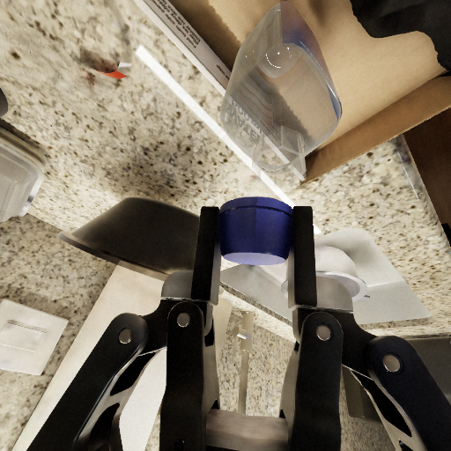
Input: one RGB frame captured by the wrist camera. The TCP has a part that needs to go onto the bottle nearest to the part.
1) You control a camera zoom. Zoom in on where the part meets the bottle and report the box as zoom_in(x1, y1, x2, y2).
zoom_in(140, 100, 350, 310)
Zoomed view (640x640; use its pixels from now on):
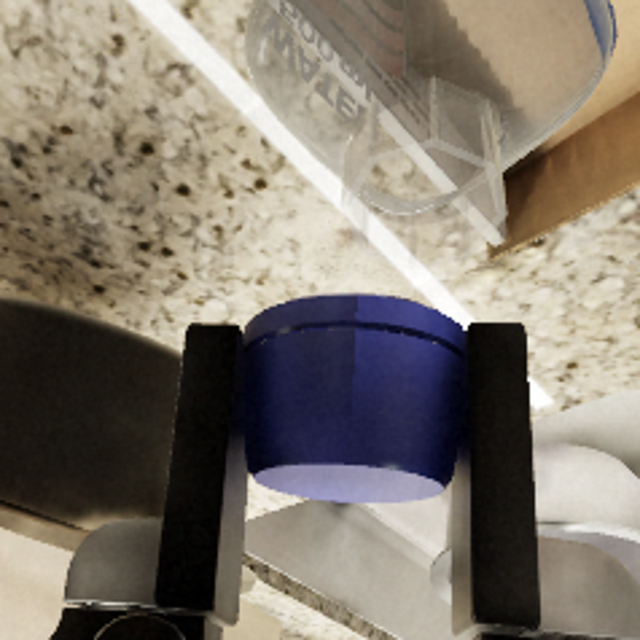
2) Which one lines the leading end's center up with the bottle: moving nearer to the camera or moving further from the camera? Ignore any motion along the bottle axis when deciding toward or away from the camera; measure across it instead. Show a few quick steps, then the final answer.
Leading end at (353, 336), bottle at (422, 210)
Gap along the axis ≈ 25.2 mm
Pushed straight on, it lands at (361, 222)
Its miss has a component of 11.5 px further from the camera
Scale that way ≈ 4.95 px/mm
Offset = 11.5 / 4.95 = 2.3 mm
Answer: nearer
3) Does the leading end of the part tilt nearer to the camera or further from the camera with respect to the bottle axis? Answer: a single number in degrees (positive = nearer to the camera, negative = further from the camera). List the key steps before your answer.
If it were straight, the part would be seen about 48° from end-on
It's seen about 67° from end-on
Its rear end leans 67 - 48 = 19° further from the camera, so its leading end points nearer to the camera
Answer: 19
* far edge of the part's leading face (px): (356, 374)
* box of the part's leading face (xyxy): [243, 287, 468, 374]
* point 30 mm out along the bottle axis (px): (423, 353)
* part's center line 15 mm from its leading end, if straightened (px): (346, 422)
